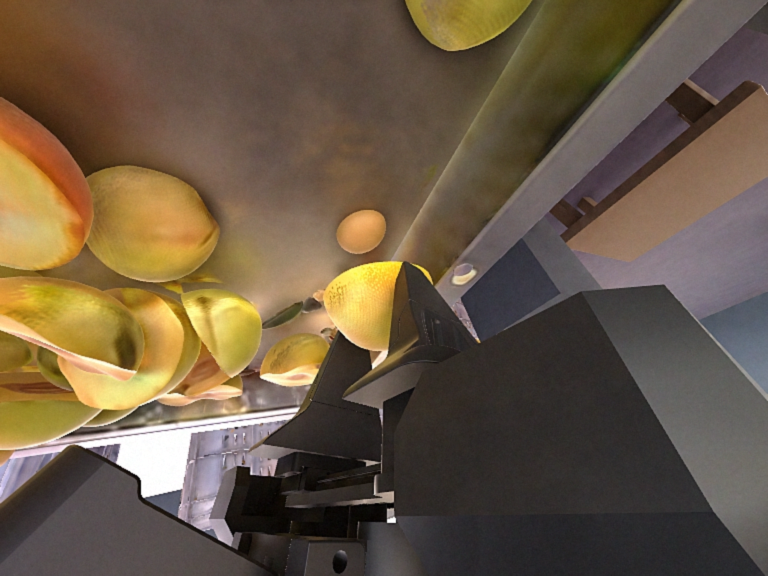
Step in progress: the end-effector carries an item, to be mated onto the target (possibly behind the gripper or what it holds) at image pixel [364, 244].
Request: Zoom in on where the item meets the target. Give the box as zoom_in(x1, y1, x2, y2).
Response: zoom_in(300, 170, 490, 360)
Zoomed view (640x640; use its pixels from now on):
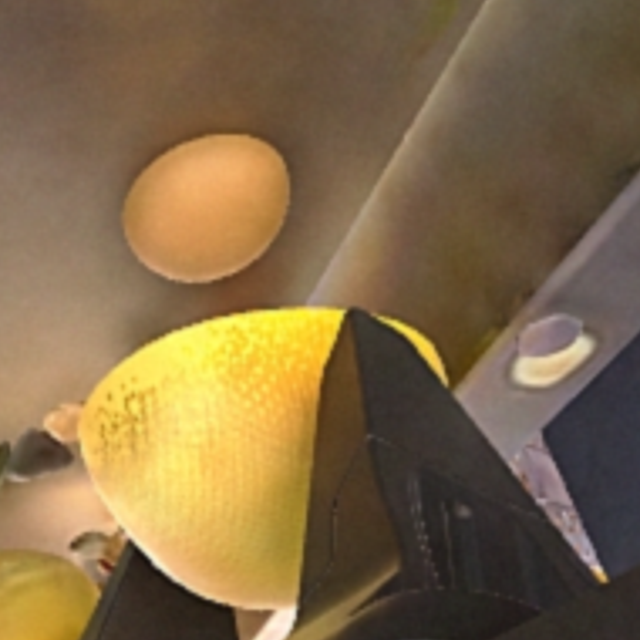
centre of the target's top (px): (217, 251)
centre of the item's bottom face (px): (271, 412)
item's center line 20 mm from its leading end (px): (302, 527)
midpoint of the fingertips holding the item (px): (269, 424)
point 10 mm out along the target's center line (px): (228, 293)
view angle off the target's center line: 47.4 degrees
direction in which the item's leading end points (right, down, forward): [-0.24, -0.84, 0.49]
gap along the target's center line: 35 mm
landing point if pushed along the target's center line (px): (229, 254)
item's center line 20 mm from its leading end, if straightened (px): (300, 524)

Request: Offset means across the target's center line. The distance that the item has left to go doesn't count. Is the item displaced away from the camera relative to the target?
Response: Yes

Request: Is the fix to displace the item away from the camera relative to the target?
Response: No

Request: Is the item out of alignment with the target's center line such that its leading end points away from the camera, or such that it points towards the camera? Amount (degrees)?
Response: towards, 3.7 degrees
